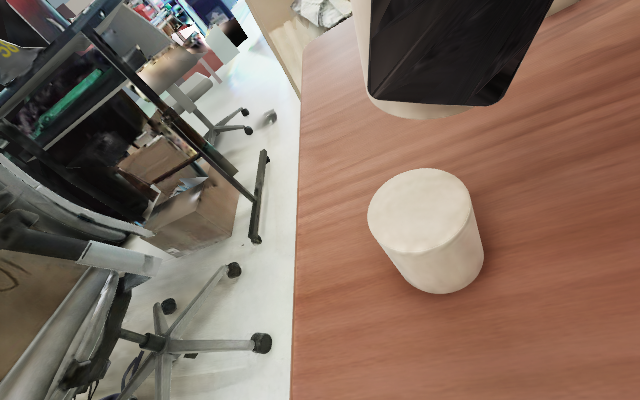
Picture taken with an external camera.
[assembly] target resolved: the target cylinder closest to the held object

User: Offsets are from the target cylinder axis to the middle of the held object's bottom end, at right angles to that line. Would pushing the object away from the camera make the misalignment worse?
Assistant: Yes

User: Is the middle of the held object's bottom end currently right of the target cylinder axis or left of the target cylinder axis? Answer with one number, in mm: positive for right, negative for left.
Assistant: 13.6

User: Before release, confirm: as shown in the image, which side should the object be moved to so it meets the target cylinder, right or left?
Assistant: Left

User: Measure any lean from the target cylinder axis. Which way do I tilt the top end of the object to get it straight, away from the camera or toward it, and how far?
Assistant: Away from the camera, 7 degrees
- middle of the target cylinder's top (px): (414,205)
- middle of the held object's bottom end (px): (430,75)
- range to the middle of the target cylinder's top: 8.4 cm
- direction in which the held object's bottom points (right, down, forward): [0.28, 0.54, 0.79]
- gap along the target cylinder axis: 29.3 mm
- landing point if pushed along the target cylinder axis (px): (452,162)
